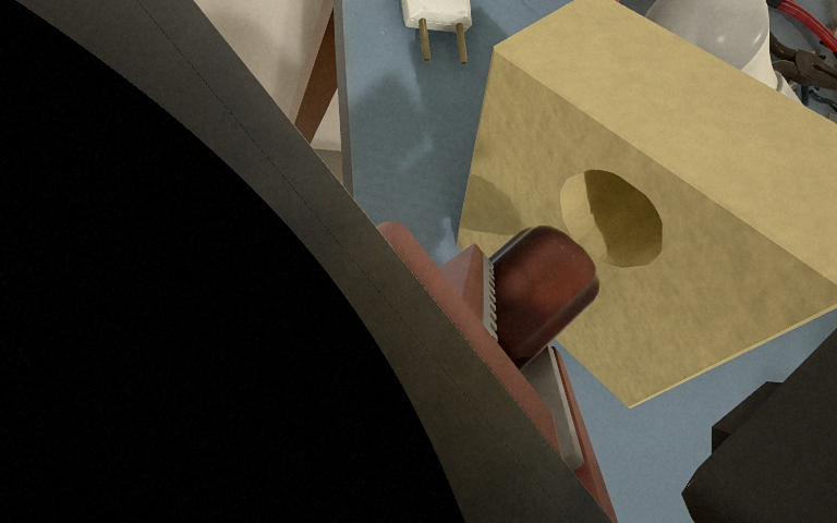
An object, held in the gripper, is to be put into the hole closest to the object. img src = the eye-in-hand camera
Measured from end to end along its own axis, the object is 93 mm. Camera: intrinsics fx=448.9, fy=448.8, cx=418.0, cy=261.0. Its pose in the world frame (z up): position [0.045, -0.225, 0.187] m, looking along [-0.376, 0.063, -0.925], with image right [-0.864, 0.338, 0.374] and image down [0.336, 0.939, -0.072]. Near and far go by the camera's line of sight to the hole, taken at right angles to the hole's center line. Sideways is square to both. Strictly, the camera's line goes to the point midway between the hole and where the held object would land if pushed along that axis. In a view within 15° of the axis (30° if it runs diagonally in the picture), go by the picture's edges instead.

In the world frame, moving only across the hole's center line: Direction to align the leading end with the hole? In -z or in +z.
+z

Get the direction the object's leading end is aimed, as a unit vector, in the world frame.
[-0.93, -0.33, 0.17]
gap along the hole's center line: 14.8 mm

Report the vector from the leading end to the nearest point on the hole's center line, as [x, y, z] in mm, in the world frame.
[0.2, -0.7, 2.0]
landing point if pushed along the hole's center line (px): [602, 224]
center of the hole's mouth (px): [607, 221]
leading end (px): [569, 253]

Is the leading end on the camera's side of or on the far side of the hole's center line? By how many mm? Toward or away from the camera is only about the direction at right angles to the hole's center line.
2.2 mm to the far side

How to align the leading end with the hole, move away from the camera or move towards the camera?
towards

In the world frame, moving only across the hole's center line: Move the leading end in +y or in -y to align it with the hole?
-y
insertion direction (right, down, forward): [0.75, -0.56, 0.35]
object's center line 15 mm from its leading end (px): [529, 289]
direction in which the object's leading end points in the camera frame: [0.76, -0.63, 0.17]

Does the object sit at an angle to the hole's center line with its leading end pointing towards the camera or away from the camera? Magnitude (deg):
11° towards
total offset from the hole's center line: 2.2 mm
